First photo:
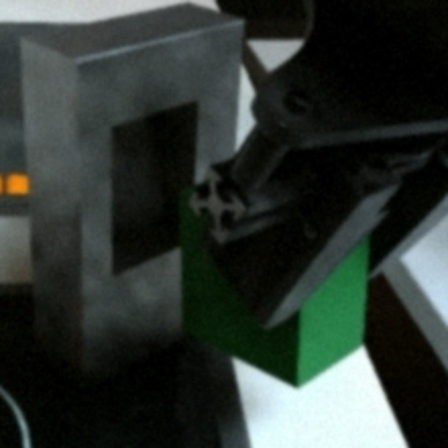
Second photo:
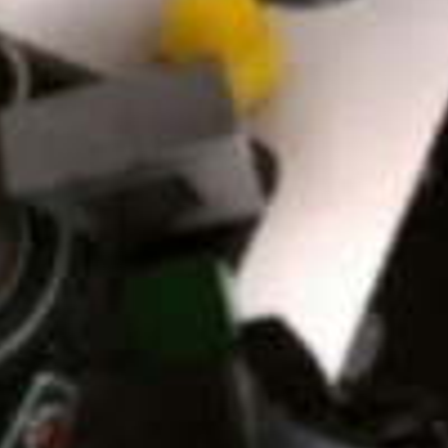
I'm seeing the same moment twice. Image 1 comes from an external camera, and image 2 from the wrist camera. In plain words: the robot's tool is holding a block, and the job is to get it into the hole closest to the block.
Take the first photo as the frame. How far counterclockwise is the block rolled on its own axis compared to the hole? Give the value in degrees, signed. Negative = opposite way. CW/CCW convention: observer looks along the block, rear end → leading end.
-1
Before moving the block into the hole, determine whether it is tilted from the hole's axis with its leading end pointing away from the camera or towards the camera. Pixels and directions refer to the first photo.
away
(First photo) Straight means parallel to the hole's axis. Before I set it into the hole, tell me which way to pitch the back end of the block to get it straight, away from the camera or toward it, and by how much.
Away from the camera by 2°
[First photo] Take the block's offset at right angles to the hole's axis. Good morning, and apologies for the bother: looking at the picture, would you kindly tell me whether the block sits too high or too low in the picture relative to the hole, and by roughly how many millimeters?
Too low, by 6.1 mm
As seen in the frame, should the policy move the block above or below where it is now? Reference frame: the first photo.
Above
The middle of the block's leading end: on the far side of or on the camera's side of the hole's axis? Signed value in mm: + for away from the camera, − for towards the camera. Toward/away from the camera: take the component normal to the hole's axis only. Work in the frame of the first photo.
9.0
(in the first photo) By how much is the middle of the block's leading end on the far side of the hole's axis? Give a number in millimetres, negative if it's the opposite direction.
9.0
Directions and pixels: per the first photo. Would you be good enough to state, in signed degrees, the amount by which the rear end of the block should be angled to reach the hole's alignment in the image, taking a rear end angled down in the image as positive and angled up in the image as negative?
+5°
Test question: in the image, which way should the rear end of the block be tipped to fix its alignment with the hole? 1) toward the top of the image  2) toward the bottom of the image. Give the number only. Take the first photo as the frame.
2
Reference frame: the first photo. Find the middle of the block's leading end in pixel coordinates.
(215, 246)
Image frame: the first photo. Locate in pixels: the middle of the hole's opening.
(155, 188)
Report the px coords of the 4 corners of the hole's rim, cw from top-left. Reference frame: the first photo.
(111, 126), (198, 99), (192, 241), (111, 276)
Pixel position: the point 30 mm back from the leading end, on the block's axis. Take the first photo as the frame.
(308, 284)
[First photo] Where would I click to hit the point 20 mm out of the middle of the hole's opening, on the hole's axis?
(208, 216)
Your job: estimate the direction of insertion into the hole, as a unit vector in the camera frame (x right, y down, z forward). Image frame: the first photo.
[-0.70, -0.36, 0.62]
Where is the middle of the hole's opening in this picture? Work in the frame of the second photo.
(146, 203)
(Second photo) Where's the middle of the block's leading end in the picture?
(179, 274)
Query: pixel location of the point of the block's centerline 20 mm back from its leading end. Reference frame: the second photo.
(195, 346)
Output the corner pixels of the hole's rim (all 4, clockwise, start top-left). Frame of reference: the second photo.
(73, 201), (184, 173), (207, 205), (116, 227)
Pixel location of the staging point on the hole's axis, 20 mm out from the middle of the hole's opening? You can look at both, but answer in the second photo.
(161, 274)
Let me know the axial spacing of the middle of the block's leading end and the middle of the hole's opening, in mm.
19.6 mm
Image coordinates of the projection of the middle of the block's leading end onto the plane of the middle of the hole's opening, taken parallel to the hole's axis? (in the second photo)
(165, 207)
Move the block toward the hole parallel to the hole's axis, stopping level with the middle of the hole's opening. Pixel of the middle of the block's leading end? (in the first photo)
(164, 219)
